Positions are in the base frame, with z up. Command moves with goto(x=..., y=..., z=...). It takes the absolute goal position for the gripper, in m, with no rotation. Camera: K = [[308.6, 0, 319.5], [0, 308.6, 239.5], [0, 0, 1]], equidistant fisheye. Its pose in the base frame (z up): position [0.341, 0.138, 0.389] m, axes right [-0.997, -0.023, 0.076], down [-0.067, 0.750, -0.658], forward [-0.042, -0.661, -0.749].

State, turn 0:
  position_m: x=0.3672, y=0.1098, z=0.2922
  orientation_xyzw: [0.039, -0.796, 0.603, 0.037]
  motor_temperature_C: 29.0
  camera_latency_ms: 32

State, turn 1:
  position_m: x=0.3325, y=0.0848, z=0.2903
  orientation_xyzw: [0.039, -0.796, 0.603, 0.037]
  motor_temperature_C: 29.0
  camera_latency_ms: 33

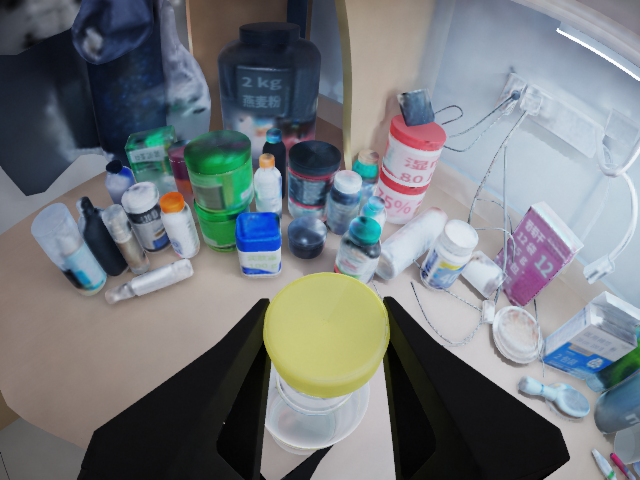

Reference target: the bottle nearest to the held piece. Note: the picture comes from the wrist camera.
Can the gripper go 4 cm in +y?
goto(x=0.3325, y=0.1248, z=0.2903)
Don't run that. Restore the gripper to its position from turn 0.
goto(x=0.3672, y=0.1098, z=0.2922)
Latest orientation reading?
[0.039, -0.796, 0.603, 0.037]
